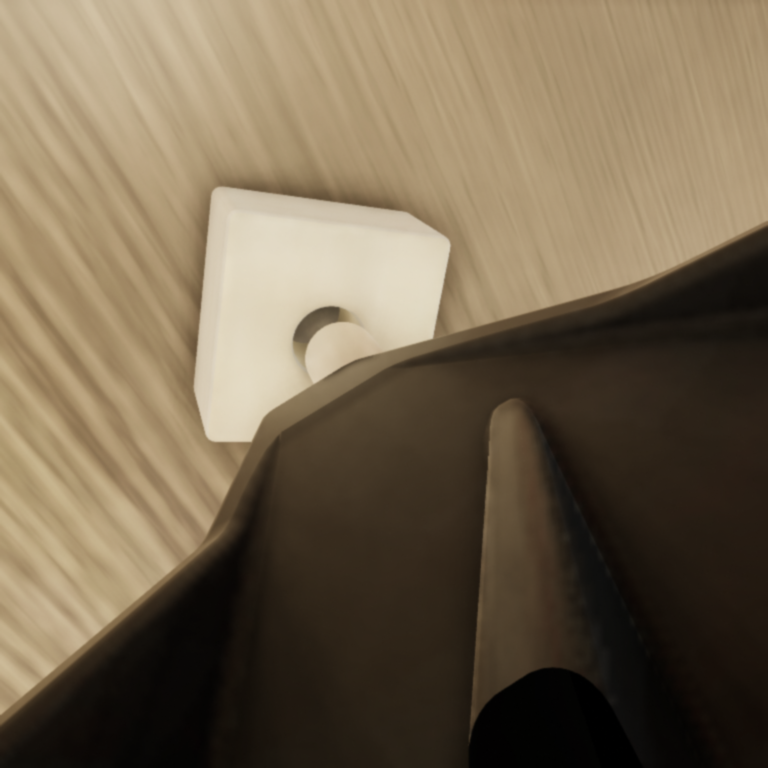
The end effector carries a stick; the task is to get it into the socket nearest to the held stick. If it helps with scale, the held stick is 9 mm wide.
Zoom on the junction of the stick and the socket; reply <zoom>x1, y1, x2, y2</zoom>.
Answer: <zoom>270, 270, 420, 420</zoom>
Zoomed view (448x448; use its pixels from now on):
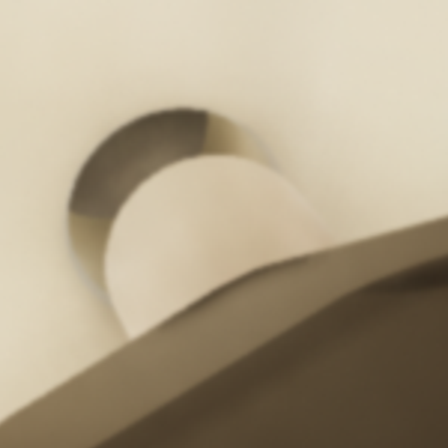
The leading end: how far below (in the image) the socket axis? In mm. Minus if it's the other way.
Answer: 0.2
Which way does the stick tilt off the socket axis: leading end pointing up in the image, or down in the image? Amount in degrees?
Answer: Down, 4°
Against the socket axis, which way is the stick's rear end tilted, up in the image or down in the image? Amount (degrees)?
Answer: Up, 4°
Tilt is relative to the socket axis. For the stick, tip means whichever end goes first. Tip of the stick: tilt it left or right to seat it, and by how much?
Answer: Left by 3°
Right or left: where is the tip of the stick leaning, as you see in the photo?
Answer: right
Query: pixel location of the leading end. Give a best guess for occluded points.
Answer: [210, 257]
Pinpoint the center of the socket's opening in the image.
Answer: [178, 218]
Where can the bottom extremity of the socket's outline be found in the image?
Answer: [181, 320]
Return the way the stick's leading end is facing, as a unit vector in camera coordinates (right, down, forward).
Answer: [-0.24, -0.32, 0.92]
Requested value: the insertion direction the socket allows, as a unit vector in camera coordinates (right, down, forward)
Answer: [-0.30, -0.38, 0.88]
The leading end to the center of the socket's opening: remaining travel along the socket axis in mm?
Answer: 4.5 mm
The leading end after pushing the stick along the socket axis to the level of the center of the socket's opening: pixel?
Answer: [184, 221]
